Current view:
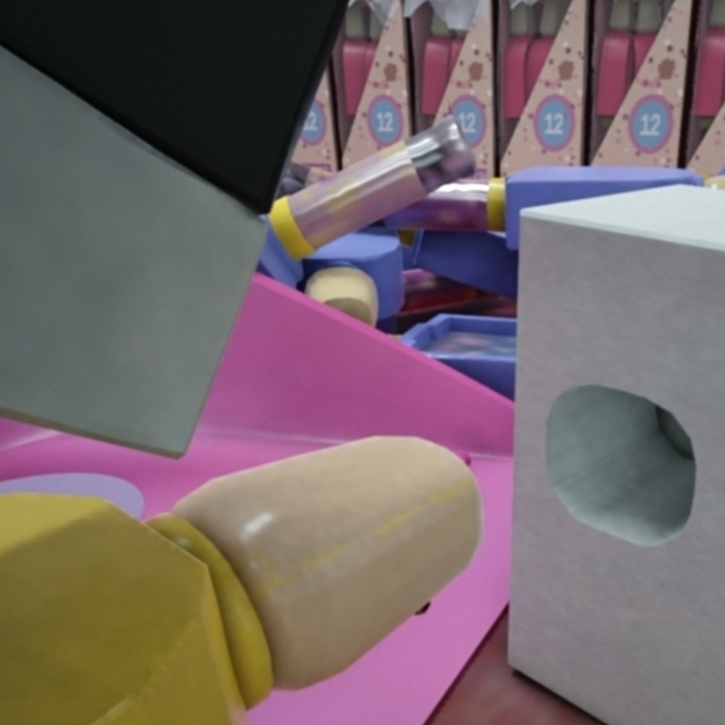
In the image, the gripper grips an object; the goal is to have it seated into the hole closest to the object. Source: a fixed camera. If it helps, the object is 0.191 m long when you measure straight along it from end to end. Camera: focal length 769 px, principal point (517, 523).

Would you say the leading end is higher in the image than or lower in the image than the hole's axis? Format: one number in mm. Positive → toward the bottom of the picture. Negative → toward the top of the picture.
-8.3

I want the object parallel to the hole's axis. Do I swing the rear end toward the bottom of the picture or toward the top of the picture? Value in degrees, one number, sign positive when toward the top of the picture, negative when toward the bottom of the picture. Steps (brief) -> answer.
Leading end at (439, 493)
50 mm back along its center line: (81, 675)
If it were straight, that would be at (77, 666)
The difference has a component of 10.2 px toward the bottom of the picture
At about 10.03 px/mm, that's 10.2 / 10.03 = 1.0 mm
Its rear end leans asin(1.0 / 50) = 1° that way, so its leading end points toward the top of the picture
=> 1

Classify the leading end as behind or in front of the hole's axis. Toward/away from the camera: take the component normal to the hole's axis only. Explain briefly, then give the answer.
Leading end at (439, 493), hole at (615, 465)
Gap along the axis ≈ 26.8 mm
Pushed straight in, it lands at (556, 437)
Its miss has a component of 38.9 px away from the viewer
Scale that way ≈ 4.64 px/mm
Offset = 38.9 / 4.64 = 8.4 mm
=> Behind

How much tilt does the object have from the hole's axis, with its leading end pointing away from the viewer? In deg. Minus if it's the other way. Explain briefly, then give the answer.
If it were straight, the object would be seen about 53° from end-on
It's seen about 54° from end-on
Its rear end leans 54 - 53 = 1° away from the viewer, so its leading end points toward the viewer
=> -1

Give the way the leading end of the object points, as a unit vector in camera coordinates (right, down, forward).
[0.66, -0.39, 0.65]

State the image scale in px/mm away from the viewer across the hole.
4.9
